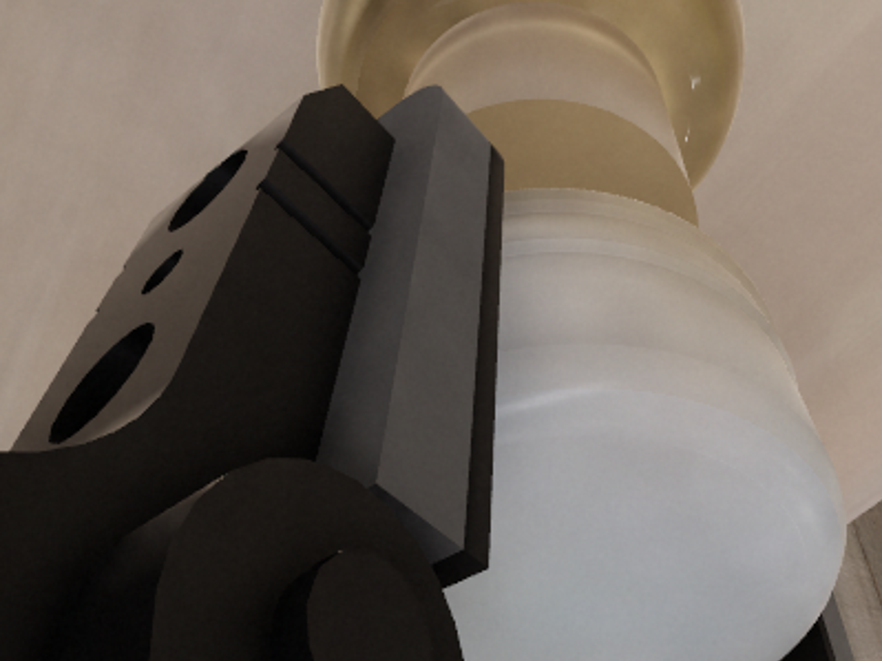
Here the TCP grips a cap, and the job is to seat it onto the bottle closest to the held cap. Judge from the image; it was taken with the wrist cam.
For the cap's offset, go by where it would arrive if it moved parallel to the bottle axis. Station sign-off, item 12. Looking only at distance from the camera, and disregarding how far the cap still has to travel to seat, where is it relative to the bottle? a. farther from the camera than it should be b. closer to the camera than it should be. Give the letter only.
b
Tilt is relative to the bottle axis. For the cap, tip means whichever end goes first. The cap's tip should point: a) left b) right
b
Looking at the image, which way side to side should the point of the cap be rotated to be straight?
Right
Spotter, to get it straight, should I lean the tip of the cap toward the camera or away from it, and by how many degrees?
Toward the camera, 4°
